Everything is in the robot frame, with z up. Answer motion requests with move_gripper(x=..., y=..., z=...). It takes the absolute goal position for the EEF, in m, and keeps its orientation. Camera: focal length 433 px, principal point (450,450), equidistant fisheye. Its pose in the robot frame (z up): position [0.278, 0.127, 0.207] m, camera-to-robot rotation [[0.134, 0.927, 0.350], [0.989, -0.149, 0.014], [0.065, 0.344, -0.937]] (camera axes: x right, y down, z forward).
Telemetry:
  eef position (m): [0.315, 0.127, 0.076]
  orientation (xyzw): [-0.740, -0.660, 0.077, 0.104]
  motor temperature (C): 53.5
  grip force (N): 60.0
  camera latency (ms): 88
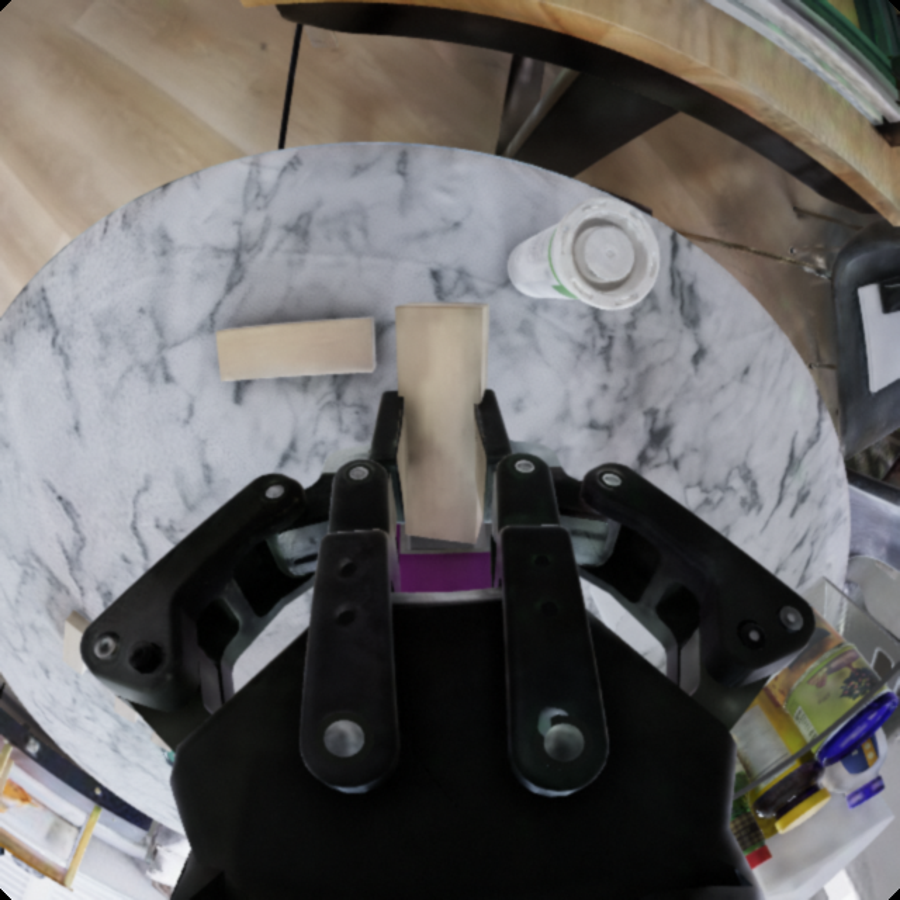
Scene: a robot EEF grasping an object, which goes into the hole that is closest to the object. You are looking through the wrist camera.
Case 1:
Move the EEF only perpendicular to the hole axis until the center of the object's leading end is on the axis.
move_gripper(x=0.313, y=0.128, z=0.073)

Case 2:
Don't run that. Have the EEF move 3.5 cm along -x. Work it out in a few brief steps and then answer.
Now at [0.315, 0.127, 0.076]
Move by [-0.035, 0.000, 0.000]
x: 0.315 - 0.035 = 0.280
y: 0.127 + 0.000 = 0.127
z: 0.076 + 0.000 = 0.076
Answer: move_gripper(x=0.280, y=0.127, z=0.076)
